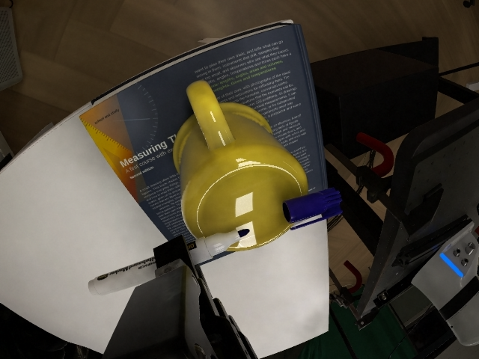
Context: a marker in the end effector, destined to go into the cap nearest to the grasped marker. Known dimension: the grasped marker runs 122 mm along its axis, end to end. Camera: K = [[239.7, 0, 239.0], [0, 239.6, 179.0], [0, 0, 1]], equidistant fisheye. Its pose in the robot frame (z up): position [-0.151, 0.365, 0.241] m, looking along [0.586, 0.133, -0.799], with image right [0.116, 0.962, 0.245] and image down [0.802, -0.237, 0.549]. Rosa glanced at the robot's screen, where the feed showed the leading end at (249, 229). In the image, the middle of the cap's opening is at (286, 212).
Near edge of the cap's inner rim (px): (289, 211)
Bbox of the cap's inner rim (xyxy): [282, 202, 290, 222]
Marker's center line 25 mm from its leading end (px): (213, 245)
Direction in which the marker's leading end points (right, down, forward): [0.92, -0.38, 0.10]
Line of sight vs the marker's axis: 87°
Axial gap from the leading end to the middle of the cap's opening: 25.3 mm
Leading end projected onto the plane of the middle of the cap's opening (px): (287, 219)
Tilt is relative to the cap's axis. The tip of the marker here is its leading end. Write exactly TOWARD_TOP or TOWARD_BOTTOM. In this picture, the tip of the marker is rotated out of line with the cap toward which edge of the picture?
TOWARD_TOP
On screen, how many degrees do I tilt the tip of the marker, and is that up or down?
9°, down
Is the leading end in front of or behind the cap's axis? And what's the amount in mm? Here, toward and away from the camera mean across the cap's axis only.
Unclear from this view: somewhere between 0.0 mm and 10.0 mm behind. I'd look again from closer, or from another side.
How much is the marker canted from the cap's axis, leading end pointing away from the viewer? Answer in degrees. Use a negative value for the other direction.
-3
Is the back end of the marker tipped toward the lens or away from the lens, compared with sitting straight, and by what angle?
Away from the lens, 3°
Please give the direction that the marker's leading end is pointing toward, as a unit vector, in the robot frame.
[-0.14, 0.99, -0.06]
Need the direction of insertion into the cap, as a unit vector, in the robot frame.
[0.00, 1.00, 0.02]
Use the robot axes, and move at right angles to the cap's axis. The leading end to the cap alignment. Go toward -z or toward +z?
-z
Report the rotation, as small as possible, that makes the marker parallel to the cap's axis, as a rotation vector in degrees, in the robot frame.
[5, 0, -8]
